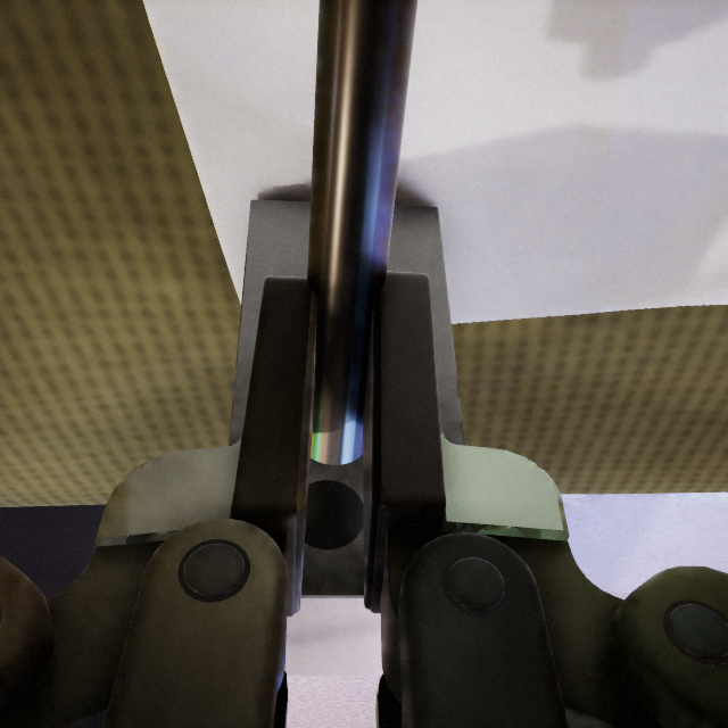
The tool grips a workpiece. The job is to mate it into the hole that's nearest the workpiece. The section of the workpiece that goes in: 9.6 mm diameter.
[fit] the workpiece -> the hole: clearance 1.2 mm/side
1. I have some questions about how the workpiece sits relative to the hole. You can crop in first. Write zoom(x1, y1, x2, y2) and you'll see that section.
zoom(120, 270, 440, 590)
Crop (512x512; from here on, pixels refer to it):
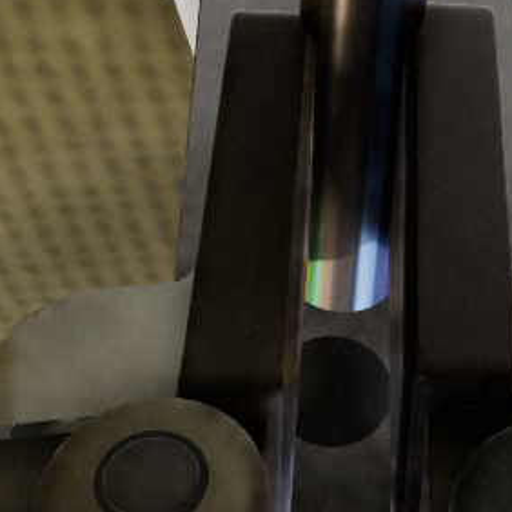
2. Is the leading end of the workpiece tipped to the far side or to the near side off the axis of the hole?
Near side
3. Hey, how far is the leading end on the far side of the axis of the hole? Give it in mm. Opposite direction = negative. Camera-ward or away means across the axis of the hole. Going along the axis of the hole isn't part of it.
4
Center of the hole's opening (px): (331, 390)
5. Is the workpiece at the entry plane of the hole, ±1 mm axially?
No
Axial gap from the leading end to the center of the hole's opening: 15 mm
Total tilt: 15°
